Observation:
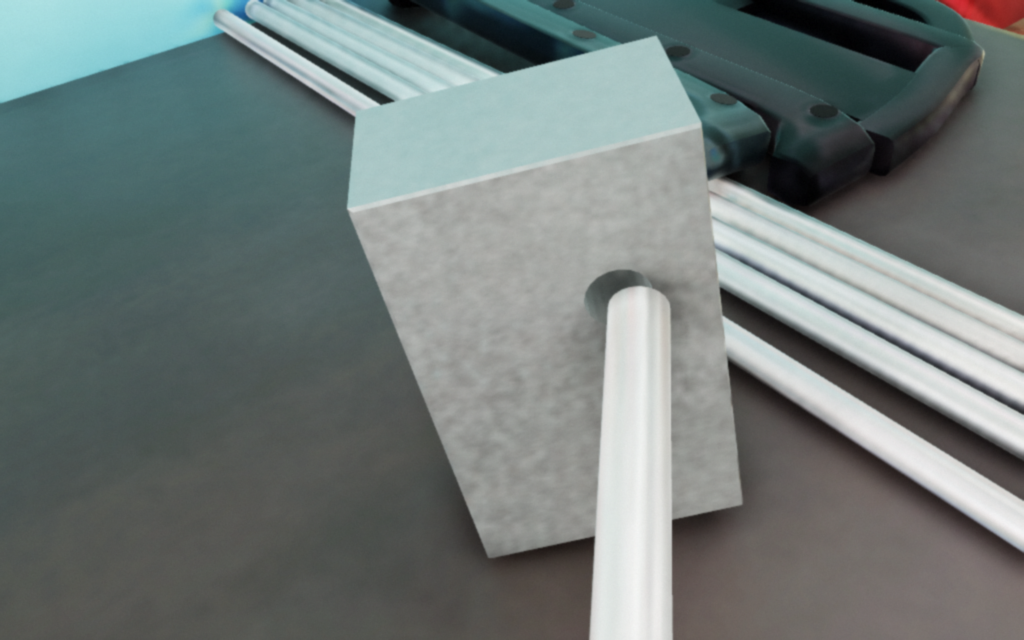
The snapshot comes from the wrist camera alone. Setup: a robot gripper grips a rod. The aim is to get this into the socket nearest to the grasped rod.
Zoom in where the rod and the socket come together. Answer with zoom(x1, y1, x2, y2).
zoom(490, 260, 770, 540)
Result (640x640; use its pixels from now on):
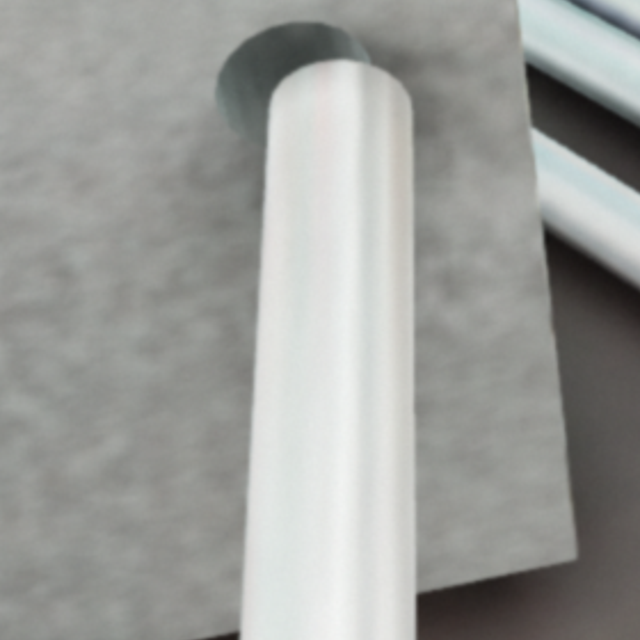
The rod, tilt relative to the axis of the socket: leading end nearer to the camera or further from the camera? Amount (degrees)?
nearer, 4.3°
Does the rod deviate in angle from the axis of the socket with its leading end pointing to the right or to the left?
right
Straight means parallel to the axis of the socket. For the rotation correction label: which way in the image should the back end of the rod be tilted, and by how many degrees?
Right, 13.0°
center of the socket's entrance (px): [293, 85]
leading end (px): [340, 109]
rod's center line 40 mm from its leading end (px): [330, 526]
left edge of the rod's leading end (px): [271, 118]
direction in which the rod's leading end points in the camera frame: [0.11, -0.73, 0.68]
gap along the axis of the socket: 0.37 cm
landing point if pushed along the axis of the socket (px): [331, 81]
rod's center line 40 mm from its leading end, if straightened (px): [453, 478]
